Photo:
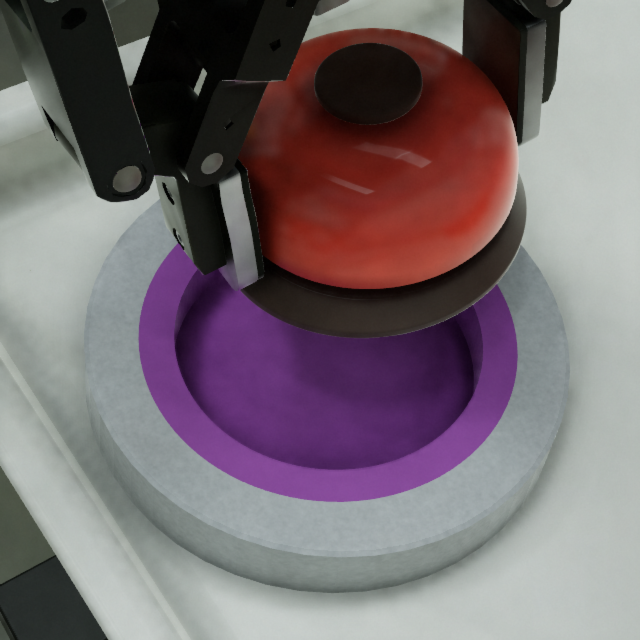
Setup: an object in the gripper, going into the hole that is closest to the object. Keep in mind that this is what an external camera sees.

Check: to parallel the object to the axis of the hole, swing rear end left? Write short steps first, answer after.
Leading end at (368,215)
30 mm back along its center line: (366,126)
If it were straight, that would be at (385,128)
The difference has a component of 19.2 px left
At about 4.67 px/mm, that's 19.2 / 4.67 = 4.1 mm
Its rear end leans asin(4.1 / 30) = 8° that way, so its leading end points right
Answer: no

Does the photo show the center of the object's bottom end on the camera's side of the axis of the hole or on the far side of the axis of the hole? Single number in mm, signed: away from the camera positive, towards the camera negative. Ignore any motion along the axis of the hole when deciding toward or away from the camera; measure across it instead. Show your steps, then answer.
Leading end at (368,215), hole at (329,337)
Gap along the axis ≈ 28.1 mm
Pushed straight in, it lands at (354,288)
Its miss has a component of 52.5 px away from the camera
Scale that way ≈ 3.38 px/mm
Offset = 52.5 / 3.38 = 15.5 mm
Answer: 15.5

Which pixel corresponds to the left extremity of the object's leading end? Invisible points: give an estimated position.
(215,200)

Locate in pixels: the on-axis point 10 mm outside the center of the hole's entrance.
(334,312)

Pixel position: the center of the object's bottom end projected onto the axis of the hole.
(342,265)
